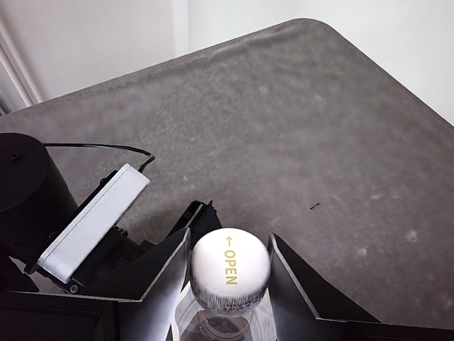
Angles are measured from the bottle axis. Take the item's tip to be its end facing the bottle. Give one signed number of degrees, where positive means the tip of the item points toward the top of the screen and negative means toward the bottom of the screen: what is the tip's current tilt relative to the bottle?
-14
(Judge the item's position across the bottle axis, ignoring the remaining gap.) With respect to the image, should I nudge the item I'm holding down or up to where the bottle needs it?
down
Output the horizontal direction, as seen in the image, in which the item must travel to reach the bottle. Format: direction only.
right
